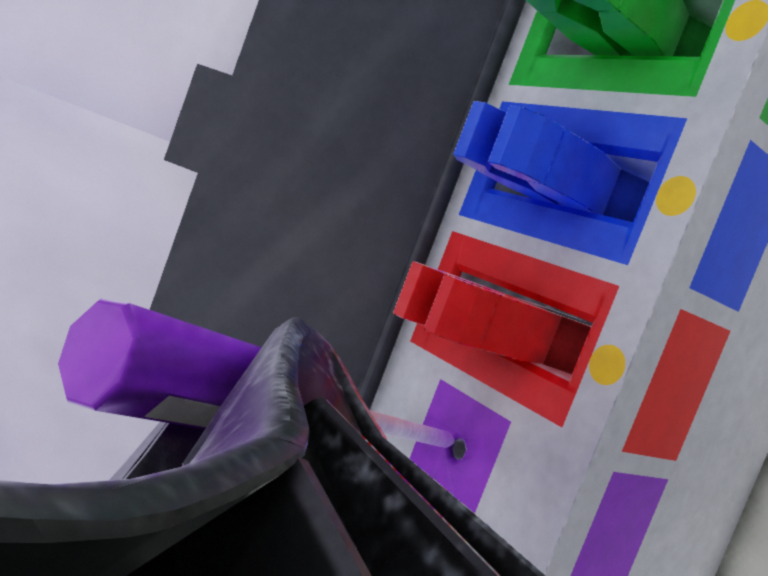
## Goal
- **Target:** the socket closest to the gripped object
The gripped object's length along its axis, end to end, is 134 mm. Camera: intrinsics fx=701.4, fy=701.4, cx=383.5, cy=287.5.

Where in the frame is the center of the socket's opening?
[454, 448]
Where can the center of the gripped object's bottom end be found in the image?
[450, 440]
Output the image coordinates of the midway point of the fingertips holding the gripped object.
[223, 351]
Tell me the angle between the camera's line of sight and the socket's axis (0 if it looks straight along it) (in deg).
44
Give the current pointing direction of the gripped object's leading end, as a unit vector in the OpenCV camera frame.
[0.49, 0.28, 0.82]
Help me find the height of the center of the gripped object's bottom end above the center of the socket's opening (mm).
3.9
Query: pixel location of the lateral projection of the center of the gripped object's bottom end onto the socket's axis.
[445, 447]
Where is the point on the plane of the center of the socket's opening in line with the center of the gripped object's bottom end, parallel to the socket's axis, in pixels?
[459, 442]
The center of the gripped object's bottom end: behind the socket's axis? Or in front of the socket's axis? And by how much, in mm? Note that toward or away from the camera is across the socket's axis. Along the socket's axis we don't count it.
1.9 mm in front
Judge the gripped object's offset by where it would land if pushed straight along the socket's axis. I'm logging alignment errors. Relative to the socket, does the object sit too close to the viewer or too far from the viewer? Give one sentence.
It sits too close to the viewer.
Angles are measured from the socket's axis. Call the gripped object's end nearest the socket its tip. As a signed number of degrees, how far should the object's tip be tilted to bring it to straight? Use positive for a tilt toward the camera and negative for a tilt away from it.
+19°
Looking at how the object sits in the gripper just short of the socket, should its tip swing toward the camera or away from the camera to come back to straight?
Its tip should swing 19° toward the camera.
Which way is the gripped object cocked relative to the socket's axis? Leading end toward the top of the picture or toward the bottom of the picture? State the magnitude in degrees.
2° down
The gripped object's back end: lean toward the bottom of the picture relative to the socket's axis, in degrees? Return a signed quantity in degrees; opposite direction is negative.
-2
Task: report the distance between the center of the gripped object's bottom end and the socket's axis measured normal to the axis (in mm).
2.9
